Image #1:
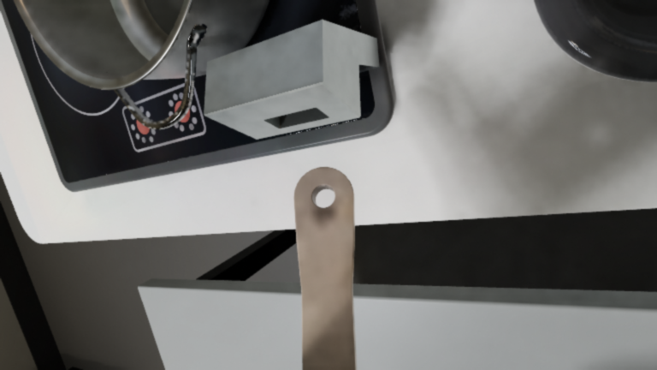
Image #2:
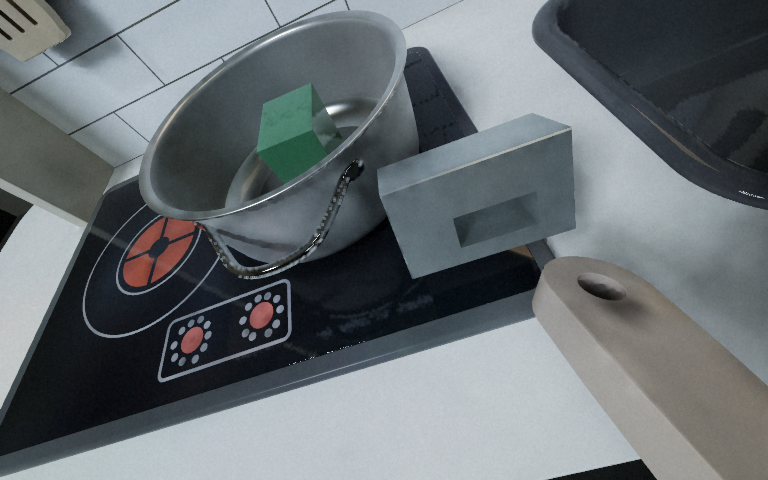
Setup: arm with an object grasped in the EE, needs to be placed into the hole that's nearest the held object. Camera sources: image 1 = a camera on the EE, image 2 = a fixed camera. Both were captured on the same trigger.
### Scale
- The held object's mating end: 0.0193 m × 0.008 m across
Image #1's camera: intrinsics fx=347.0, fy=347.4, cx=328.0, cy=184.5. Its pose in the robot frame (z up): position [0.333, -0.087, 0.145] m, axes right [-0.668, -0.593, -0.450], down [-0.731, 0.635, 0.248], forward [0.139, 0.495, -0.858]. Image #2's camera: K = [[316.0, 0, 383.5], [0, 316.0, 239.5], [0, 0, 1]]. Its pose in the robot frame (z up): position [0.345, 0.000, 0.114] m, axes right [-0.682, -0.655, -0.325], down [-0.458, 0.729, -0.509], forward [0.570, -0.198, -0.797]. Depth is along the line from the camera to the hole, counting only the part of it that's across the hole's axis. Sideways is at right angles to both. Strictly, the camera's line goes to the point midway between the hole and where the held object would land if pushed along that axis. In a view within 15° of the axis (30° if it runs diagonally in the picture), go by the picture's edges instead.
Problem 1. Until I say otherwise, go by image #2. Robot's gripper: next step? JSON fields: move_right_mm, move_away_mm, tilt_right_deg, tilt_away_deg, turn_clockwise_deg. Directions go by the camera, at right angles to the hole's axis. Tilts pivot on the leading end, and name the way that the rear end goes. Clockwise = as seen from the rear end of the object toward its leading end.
{"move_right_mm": -4.2, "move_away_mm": -8.4, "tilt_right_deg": 0, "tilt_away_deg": -1, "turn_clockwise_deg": -21}

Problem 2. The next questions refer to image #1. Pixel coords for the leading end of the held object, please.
(324, 169)

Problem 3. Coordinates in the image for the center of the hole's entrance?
(296, 118)

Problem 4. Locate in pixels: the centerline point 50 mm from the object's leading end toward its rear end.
(328, 329)

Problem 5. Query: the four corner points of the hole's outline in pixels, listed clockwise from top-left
(263, 120), (316, 107), (329, 117), (279, 128)

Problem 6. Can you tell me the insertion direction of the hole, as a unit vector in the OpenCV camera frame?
[-0.01, -0.98, 0.21]

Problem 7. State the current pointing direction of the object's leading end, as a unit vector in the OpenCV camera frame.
[-0.03, -0.98, 0.20]

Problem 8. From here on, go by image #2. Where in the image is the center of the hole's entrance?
(496, 220)

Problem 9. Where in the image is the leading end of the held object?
(564, 271)

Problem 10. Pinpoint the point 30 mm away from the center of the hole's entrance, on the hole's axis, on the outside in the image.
(559, 302)

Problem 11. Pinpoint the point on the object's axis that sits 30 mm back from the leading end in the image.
(692, 411)

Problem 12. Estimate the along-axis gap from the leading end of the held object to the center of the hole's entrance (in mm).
17.3 mm

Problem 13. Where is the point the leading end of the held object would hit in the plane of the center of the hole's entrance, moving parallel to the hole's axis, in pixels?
(528, 231)

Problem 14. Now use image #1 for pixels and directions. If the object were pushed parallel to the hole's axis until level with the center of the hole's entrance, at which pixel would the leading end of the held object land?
(323, 120)
